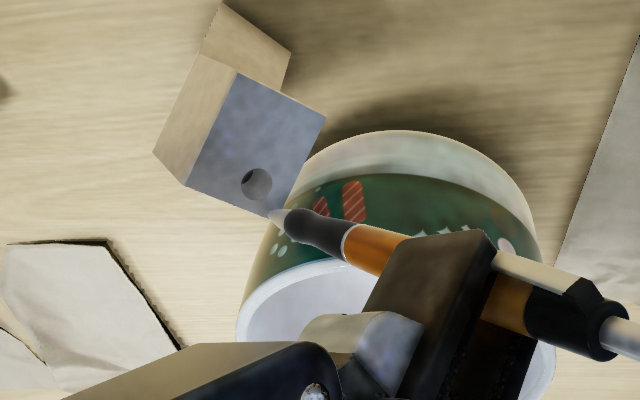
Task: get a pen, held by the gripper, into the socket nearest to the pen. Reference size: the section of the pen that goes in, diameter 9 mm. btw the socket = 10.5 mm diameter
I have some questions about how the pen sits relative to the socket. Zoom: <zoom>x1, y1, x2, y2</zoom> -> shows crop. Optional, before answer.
<zoom>180, 170, 330, 320</zoom>
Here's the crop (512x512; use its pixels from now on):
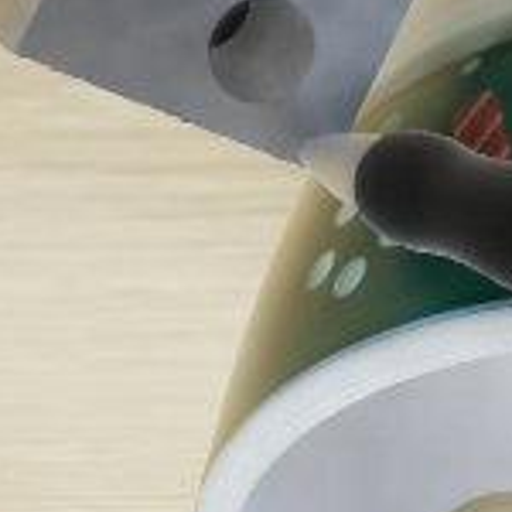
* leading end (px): (312, 152)
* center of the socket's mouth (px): (262, 49)
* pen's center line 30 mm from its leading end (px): (468, 206)
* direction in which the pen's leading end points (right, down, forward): [-0.49, -0.13, 0.86]
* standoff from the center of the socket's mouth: 2 mm
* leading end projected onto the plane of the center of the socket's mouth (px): (306, 147)
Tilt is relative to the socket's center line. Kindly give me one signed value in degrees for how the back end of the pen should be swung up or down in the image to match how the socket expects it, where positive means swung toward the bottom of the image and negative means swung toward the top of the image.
+9°
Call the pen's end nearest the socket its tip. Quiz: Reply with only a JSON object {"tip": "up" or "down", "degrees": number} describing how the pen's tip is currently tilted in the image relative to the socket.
{"tip": "down", "degrees": 9}
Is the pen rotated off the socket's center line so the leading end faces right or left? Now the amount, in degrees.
left, 5°
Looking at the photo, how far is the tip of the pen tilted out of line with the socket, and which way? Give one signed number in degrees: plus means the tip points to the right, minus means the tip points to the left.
-5°
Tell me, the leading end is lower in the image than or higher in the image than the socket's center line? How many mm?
lower, 10 mm
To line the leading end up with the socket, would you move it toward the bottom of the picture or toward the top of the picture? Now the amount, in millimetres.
up, 10 mm
